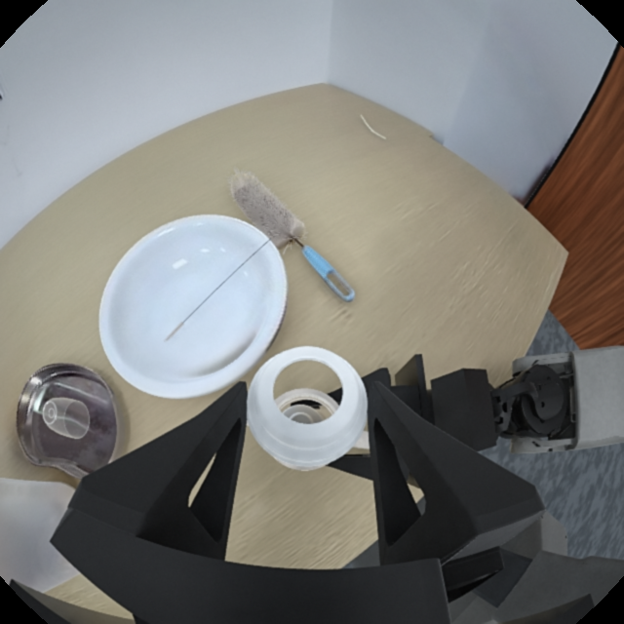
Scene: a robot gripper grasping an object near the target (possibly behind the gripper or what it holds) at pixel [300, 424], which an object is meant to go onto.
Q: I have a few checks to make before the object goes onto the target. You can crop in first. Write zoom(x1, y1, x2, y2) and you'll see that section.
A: zoom(210, 330, 370, 490)
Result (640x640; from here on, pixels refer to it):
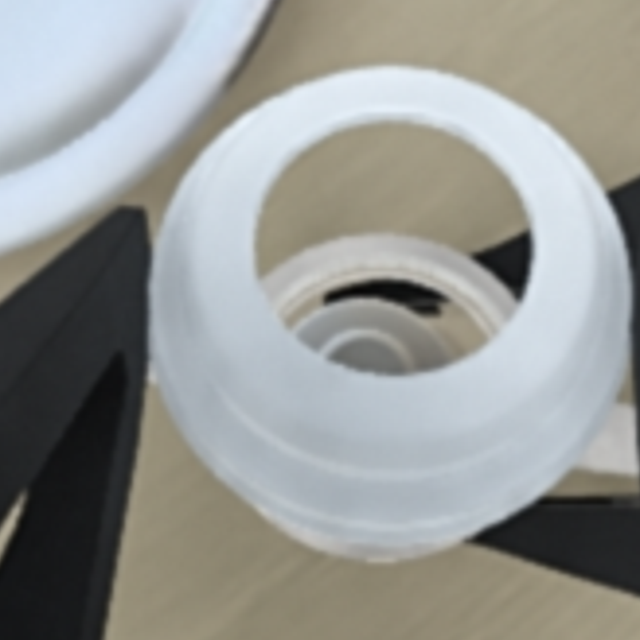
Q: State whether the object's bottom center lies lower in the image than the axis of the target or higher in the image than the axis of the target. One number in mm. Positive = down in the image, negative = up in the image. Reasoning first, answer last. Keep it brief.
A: Bottom at (389, 309), target at (364, 377)
Gap along the axis ≈ 10.2 mm
Pushed straight on, it lands at (387, 319)
Its miss has a component of 58.5 px up in the image
Scale that way ≈ 8.42 px/mm
Offset = 58.5 / 8.42 = 6.9 mm
Final answer: -6.9
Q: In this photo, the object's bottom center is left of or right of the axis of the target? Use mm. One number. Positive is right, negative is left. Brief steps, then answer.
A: Bottom at (389, 309), target at (364, 377)
Gap along the axis ≈ 10.2 mm
Pushed straight on, it lands at (387, 319)
Its miss has a component of 22.2 px right
Scale that way ≈ 8.71 px/mm
Offset = 22.2 / 8.71 = 2.5 mm
Final answer: 2.5
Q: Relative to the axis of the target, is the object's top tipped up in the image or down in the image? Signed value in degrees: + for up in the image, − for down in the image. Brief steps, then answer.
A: Bottom at (389, 309)
20 mm back along its center line: (394, 251)
If it were straight, that would be at (395, 282)
The difference has a component of 31.6 px up in the image
At about 10.72 px/mm, that's 31.6 / 10.72 = 2.9 mm
Its top leans asin(2.9 / 20) = 8° that way, so its bottom points down in the image
Final answer: 8
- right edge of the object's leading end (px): (626, 305)
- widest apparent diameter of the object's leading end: 476 px
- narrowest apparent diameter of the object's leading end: 446 px
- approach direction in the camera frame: [-0.04, 0.44, 0.90]
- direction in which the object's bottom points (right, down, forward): [-0.04, 0.57, 0.82]
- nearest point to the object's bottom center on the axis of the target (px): (365, 372)
